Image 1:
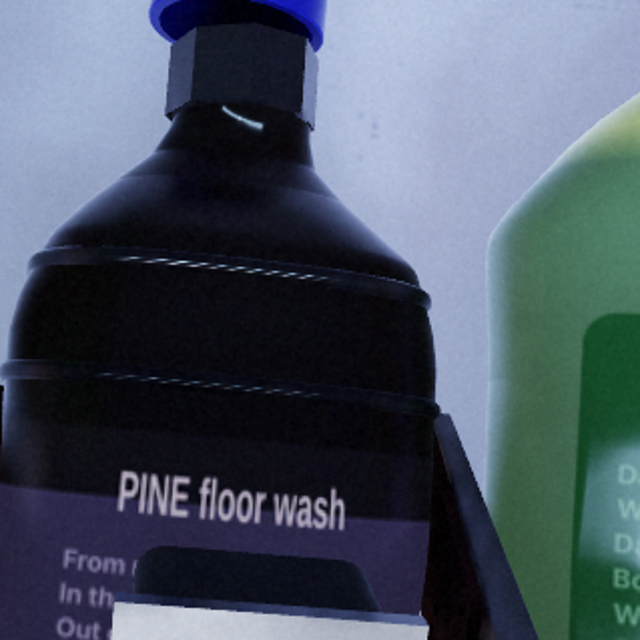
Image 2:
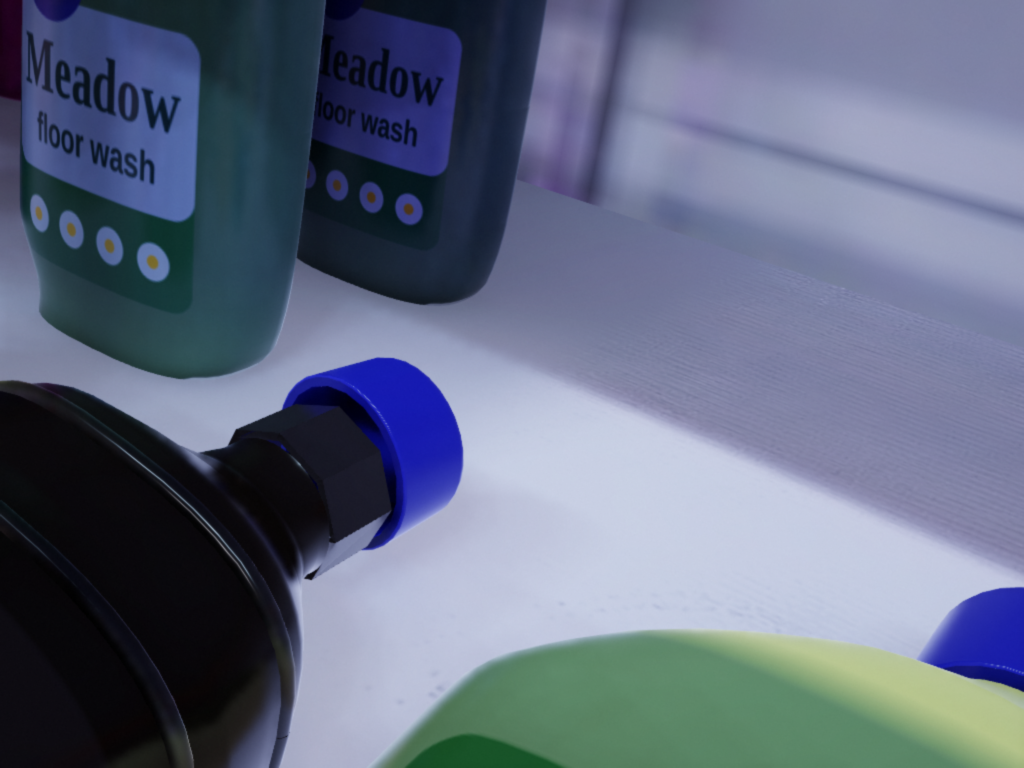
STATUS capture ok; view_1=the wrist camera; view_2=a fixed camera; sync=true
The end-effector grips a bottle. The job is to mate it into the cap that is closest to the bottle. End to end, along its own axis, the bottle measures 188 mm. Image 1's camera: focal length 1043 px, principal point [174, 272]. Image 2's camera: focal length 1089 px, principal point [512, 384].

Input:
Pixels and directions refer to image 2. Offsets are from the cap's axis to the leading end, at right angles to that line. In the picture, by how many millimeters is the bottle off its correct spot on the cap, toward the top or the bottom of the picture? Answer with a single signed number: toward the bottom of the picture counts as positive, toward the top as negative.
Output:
+1.3 mm
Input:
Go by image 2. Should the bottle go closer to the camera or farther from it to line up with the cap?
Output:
Farther
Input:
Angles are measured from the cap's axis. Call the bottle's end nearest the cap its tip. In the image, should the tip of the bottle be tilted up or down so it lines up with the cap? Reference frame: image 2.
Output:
down
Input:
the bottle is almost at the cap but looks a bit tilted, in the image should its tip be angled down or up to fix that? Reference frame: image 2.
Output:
its tip should be angled down.
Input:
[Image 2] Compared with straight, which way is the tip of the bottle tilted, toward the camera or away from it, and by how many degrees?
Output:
Away from the camera, 4°
